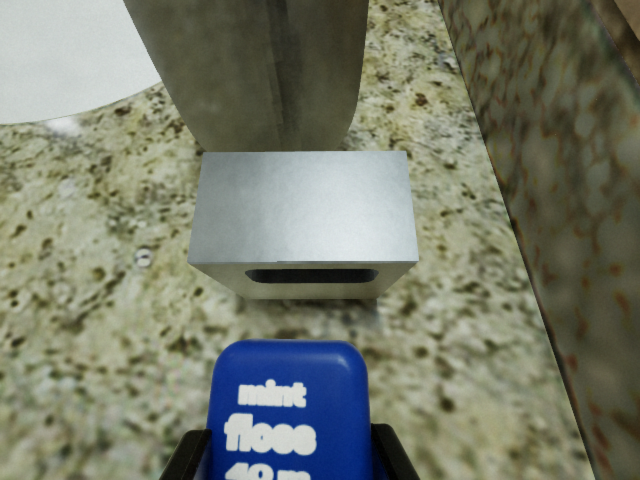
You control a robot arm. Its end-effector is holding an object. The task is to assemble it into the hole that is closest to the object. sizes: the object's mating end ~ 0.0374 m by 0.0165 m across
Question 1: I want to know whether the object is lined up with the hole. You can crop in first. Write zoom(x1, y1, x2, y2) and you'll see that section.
zoom(80, 90, 470, 480)
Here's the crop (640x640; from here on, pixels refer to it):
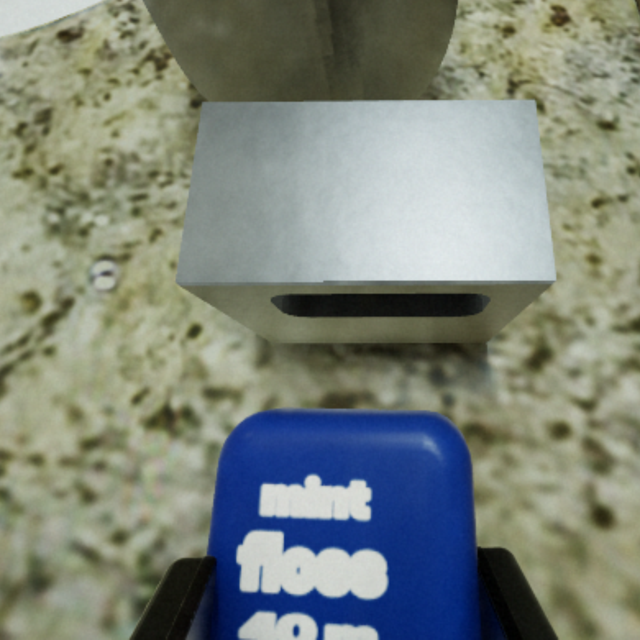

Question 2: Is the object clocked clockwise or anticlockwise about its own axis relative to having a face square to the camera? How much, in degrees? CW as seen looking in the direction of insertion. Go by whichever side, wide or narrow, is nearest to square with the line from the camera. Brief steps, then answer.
Across its leading end, its midline runs from (252, 408) to (451, 412)
Square to the camera, that would run from (247, 409) to (449, 411)
So it's rolled about 10° anticlockwise
Final answer: Anticlockwise, 10 degrees

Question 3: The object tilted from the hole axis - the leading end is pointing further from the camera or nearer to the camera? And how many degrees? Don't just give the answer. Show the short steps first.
Leading end at (350, 410)
20 mm back along its center line: (345, 557)
If it were straight, that would be at (346, 561)
The difference has a component of 3.0 px further from the camera
At about 1.89 px/mm, that's 3.0 / 1.89 = 1.6 mm
Its tail end leans asin(1.6 / 20) = 5° that way, so its leading end points nearer to the camera
Final answer: Nearer, 5 degrees

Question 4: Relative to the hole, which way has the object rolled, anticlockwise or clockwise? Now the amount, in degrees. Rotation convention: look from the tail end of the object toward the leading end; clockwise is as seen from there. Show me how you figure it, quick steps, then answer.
Across its leading end, its midline runs from (252, 408) to (451, 412)
Matched to the hole, that would run from (249, 408) to (451, 411)
So it's rolled about 5° anticlockwise
Final answer: Anticlockwise, 5 degrees

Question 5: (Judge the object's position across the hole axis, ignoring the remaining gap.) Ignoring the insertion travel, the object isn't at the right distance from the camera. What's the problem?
It's too close to the camera.

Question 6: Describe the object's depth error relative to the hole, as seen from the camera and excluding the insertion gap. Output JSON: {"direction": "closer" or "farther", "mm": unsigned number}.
{"direction": "closer", "mm": 17.8}
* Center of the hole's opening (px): (381, 306)
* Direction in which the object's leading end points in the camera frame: [0.01, -0.97, 0.26]
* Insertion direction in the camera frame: [0.00, -0.94, 0.34]
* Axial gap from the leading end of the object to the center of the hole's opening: 20.2 mm
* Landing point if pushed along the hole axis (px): (353, 283)
